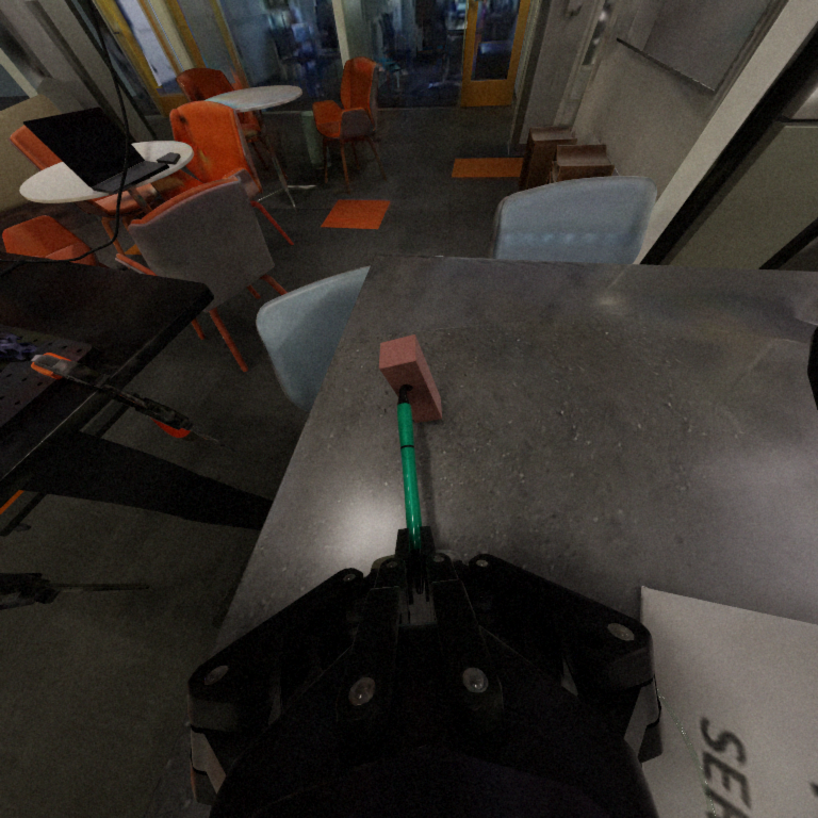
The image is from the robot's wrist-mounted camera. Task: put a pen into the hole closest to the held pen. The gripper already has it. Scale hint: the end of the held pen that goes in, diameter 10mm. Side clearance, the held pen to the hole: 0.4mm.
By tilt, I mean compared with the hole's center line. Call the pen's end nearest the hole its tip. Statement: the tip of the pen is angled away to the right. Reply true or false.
false
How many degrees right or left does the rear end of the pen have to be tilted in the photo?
4° left.
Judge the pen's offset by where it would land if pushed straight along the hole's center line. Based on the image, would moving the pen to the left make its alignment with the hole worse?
Yes
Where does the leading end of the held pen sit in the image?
(402, 389)
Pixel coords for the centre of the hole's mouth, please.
(406, 388)
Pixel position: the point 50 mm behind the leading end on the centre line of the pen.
(407, 443)
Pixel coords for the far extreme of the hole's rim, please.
(406, 391)
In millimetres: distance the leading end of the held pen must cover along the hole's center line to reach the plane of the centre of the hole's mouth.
0.6 mm
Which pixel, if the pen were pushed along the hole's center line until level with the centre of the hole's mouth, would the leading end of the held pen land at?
(402, 388)
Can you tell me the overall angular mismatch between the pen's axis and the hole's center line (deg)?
4°
